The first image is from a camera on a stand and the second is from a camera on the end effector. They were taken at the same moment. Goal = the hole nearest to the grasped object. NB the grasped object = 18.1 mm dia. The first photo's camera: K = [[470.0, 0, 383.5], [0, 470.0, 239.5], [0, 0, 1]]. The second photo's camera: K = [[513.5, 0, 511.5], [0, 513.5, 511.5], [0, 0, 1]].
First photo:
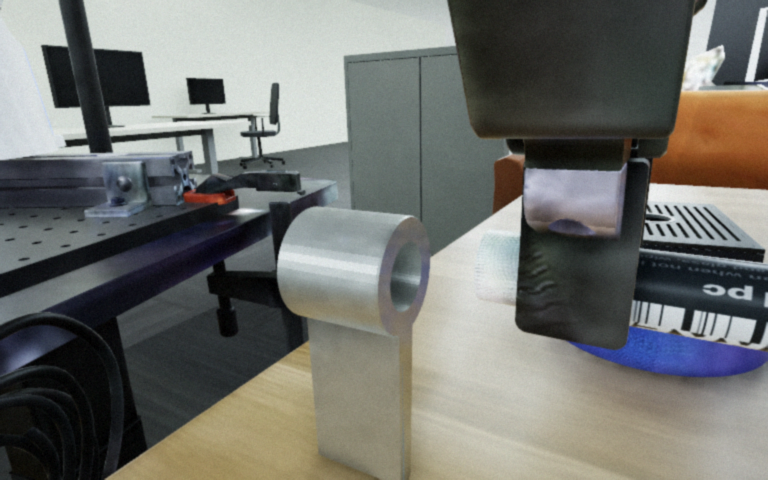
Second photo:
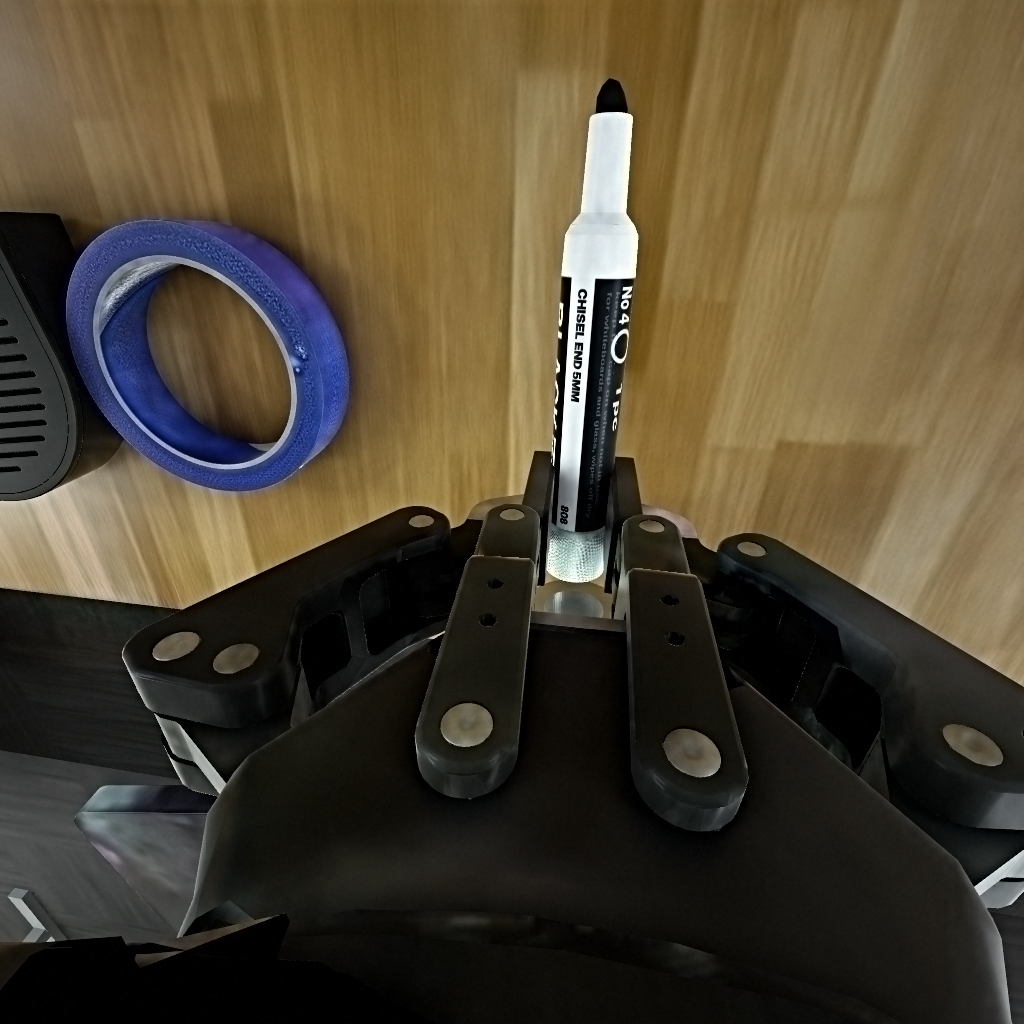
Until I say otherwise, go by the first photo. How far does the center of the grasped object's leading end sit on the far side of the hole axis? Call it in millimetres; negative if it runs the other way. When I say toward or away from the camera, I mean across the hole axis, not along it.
-2

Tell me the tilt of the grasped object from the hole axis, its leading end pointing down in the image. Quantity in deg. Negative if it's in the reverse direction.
-1

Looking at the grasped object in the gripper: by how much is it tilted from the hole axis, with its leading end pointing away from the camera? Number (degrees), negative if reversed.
1
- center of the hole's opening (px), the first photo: (406, 276)
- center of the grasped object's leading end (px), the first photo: (485, 264)
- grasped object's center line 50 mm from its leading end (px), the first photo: (723, 300)
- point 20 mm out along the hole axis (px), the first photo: (476, 288)
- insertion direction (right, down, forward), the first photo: [-0.88, -0.11, 0.46]
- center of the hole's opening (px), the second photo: (573, 608)
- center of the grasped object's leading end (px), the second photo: (574, 565)
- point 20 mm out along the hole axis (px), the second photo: (576, 559)
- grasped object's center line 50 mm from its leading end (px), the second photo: (587, 406)
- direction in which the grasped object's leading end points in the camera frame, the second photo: [-0.01, 0.88, 0.47]
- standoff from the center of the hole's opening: 22 mm
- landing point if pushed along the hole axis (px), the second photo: (570, 621)
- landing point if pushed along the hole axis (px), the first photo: (407, 253)

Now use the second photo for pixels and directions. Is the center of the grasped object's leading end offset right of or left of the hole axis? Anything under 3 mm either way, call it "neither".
neither

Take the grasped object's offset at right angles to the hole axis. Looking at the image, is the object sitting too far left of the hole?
Yes
